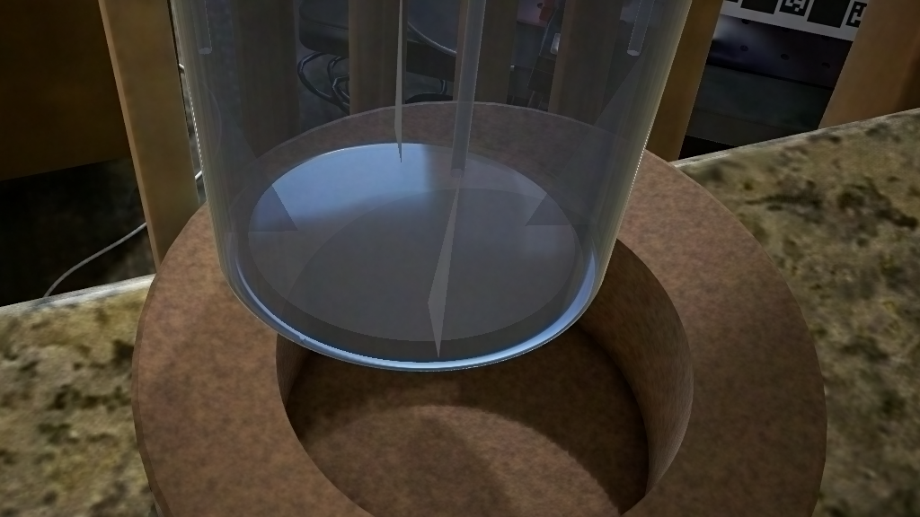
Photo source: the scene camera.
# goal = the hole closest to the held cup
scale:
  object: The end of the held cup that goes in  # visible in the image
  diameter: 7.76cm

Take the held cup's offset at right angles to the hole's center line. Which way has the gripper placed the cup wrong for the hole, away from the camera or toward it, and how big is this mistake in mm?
Away from the camera, 10.7 mm.

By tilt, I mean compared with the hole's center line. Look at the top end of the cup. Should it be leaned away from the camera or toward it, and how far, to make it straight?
Toward the camera, 15 degrees

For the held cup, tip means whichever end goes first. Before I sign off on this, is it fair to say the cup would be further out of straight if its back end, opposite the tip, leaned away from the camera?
Yes

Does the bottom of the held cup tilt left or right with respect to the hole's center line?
Right

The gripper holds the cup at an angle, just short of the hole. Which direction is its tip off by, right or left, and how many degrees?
Right, 3 degrees

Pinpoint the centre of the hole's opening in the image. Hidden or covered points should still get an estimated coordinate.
[487, 349]

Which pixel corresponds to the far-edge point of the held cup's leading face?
[437, 143]

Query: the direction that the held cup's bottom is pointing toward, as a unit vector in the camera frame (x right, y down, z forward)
[-0.08, 0.78, 0.62]

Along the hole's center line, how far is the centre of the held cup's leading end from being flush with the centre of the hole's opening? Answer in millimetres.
15.6 mm

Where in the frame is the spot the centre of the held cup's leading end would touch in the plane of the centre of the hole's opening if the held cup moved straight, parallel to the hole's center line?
[407, 289]

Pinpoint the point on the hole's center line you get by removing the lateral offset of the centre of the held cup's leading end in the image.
[498, 305]
